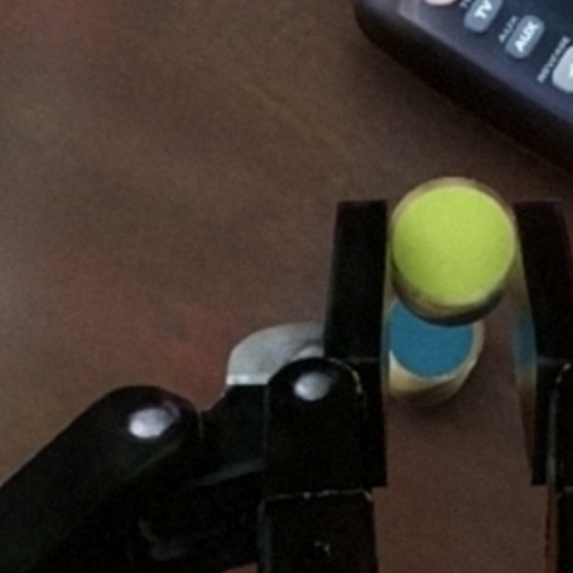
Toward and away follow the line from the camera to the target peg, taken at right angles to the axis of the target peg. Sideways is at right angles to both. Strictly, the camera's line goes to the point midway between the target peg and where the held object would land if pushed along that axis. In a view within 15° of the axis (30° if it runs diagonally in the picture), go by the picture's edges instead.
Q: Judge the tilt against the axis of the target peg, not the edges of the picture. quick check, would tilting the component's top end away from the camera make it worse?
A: no
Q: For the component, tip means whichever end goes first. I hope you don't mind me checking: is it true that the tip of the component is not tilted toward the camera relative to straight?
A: Yes
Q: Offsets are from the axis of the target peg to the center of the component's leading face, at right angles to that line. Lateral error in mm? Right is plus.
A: -1.5 mm
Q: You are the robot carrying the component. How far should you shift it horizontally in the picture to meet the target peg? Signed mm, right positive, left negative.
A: +1.5 mm
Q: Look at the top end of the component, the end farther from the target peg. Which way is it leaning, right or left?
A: Left
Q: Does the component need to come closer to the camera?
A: No.
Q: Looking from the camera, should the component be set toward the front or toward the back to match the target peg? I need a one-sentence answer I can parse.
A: It should be set toward the back.
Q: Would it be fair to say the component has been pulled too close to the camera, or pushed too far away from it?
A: pulled
